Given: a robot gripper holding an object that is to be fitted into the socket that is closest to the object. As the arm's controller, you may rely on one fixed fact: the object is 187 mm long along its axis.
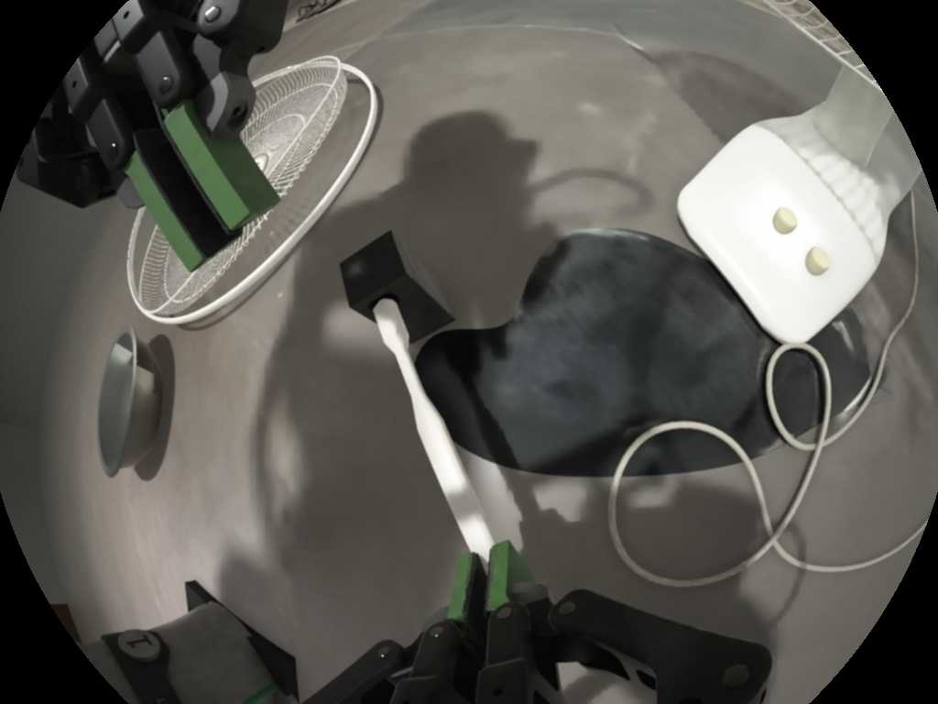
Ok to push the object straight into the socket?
No. Tilt the object's tail end 2 degrees to the far side, pivoting on its leading end. Move the object 6 mm to the far side. Then push it straight in.
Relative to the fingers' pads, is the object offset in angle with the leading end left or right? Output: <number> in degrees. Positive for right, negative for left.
-1
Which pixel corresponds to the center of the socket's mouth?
(384, 303)
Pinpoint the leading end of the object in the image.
(382, 301)
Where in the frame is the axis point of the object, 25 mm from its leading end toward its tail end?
(397, 340)
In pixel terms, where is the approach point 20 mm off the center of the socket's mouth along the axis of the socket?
(393, 334)
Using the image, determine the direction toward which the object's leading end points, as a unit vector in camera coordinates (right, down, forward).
[-0.40, -0.83, 0.38]
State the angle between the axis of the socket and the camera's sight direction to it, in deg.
56
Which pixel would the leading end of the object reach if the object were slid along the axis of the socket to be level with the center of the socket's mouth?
(381, 298)
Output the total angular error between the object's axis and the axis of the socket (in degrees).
3
